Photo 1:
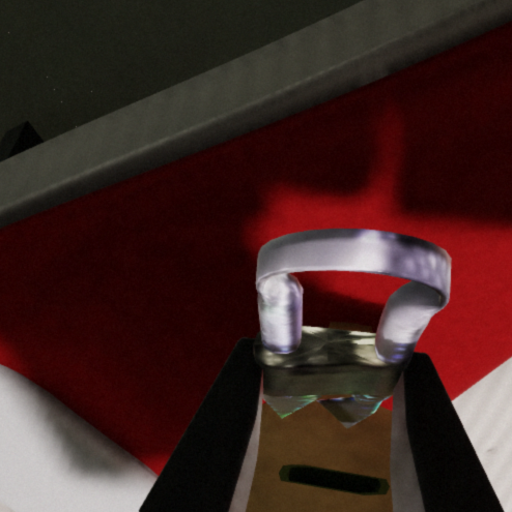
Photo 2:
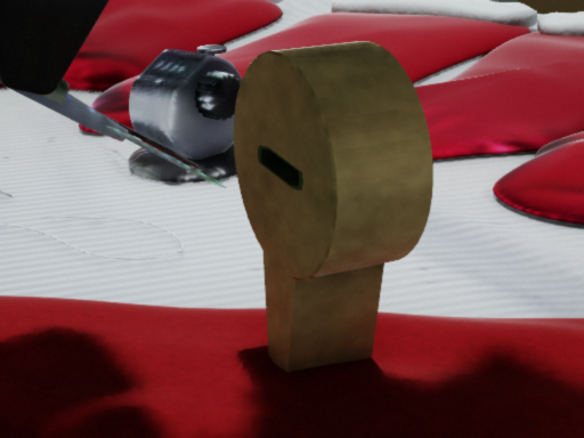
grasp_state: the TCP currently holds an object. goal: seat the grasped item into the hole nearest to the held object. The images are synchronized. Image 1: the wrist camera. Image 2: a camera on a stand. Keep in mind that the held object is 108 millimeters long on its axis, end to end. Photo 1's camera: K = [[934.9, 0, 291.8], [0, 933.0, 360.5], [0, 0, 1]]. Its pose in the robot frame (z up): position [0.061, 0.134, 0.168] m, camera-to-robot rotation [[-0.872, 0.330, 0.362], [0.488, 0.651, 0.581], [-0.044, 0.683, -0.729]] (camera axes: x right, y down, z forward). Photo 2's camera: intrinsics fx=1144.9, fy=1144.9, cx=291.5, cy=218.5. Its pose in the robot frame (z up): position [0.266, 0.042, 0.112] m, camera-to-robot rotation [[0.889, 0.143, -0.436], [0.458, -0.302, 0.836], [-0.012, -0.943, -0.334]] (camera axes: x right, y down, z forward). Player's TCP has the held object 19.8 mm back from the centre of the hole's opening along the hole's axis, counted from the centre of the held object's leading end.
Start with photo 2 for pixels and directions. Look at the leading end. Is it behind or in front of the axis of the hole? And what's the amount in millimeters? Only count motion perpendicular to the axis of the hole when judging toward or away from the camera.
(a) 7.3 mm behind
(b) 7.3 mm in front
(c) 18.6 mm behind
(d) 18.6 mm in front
b

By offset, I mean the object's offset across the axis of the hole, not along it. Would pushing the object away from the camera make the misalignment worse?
No

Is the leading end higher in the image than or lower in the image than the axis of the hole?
Lower

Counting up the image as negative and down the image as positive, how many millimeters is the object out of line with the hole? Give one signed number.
+0.6 mm

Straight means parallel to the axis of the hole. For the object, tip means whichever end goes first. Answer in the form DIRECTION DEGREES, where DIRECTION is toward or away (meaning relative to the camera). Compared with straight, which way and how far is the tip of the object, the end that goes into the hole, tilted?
away 16

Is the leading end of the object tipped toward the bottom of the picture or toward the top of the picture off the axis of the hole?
Down

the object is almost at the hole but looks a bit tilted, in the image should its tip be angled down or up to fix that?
its tip should be angled up.
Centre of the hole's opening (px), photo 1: (334, 480)
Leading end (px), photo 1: (314, 423)
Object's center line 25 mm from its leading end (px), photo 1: (319, 401)
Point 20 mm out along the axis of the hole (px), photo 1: (348, 420)
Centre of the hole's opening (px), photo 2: (279, 167)
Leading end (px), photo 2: (216, 179)
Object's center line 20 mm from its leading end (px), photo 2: (148, 144)
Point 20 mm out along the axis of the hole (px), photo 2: (204, 178)
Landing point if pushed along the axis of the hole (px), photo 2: (292, 167)
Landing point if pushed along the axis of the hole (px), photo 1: (302, 482)
